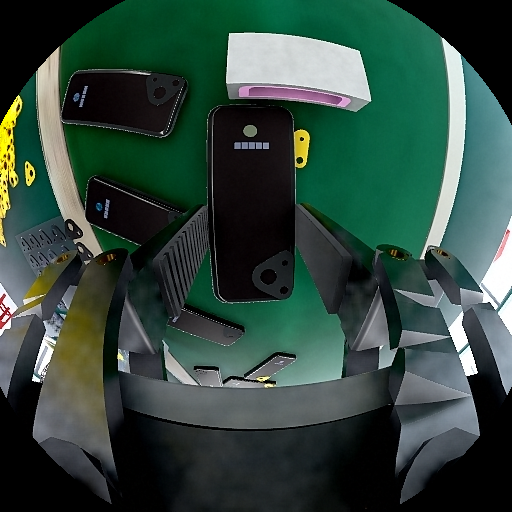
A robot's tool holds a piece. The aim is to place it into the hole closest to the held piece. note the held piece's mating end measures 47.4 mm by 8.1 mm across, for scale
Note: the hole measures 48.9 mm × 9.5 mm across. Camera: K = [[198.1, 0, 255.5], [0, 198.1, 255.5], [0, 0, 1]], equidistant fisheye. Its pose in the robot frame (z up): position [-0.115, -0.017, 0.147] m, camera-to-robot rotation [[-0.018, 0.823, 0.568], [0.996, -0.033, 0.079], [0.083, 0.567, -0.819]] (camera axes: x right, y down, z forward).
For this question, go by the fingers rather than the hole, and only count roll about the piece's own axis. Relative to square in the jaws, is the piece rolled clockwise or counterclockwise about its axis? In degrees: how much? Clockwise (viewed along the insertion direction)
clockwise, 4°
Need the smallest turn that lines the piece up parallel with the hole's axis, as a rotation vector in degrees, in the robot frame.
[0, 1, 0]
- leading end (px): (250, 105)
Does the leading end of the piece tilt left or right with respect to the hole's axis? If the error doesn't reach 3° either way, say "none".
none
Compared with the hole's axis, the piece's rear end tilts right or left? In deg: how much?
0°
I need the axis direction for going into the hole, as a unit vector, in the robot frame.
[-0.94, 0.00, -0.33]
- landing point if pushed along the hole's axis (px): (250, 104)
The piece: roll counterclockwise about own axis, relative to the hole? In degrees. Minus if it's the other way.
-3
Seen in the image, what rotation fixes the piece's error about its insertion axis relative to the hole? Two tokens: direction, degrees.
anticlockwise 3
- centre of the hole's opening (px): (297, 94)
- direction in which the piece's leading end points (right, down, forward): [-0.02, -0.97, -0.25]
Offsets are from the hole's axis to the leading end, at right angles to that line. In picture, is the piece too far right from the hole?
No
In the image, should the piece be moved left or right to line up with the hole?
Right
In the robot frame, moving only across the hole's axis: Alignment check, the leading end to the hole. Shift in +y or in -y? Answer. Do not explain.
+y
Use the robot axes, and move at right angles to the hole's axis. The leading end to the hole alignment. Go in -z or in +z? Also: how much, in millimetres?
+z, 14.9 mm
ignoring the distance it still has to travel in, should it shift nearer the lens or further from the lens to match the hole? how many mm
nearer the lens, 11.5 mm
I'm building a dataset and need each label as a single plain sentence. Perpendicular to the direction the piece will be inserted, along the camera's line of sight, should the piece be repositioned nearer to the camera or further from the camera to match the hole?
It should be repositioned nearer to the camera.
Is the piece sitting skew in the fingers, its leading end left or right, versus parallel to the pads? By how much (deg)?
0°
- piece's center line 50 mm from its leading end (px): (251, 189)
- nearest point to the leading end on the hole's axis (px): (297, 95)
